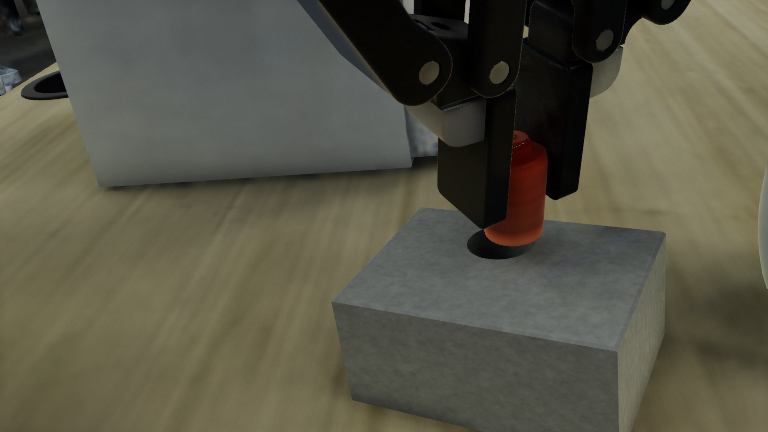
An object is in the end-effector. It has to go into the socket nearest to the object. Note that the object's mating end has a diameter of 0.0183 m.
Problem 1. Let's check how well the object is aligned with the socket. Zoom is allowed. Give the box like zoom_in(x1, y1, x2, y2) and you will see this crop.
zoom_in(450, 150, 610, 310)
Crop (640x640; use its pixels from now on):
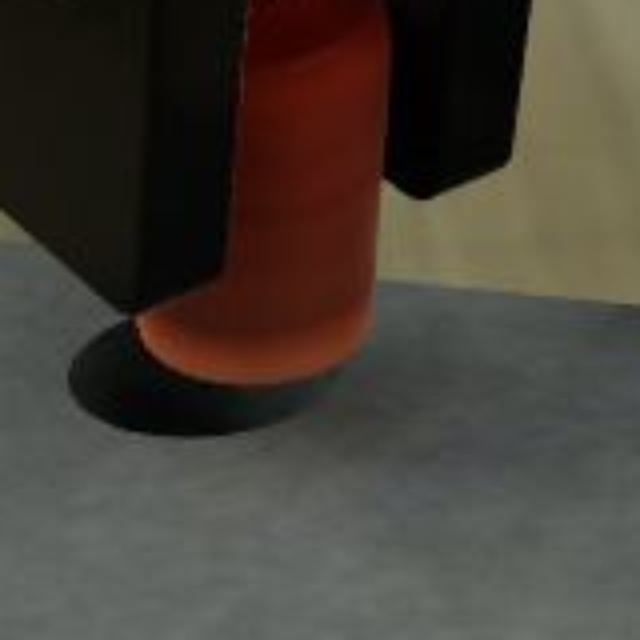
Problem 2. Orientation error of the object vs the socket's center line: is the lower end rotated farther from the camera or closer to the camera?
farther
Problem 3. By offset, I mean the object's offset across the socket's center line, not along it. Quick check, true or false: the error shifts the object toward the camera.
True
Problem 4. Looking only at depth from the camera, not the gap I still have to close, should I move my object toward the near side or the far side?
Toward the far side.
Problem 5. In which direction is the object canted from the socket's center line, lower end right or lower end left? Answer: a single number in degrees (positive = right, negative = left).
-1.7
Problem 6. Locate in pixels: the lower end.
(255, 324)
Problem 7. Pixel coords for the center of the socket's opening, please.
(204, 367)
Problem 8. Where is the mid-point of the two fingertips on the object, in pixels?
(224, 151)
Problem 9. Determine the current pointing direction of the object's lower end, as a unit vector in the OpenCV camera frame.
[0.12, 0.85, 0.50]
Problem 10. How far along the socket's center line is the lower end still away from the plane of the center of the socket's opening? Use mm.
5.6 mm
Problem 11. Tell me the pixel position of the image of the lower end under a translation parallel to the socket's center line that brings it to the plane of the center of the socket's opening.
(261, 395)
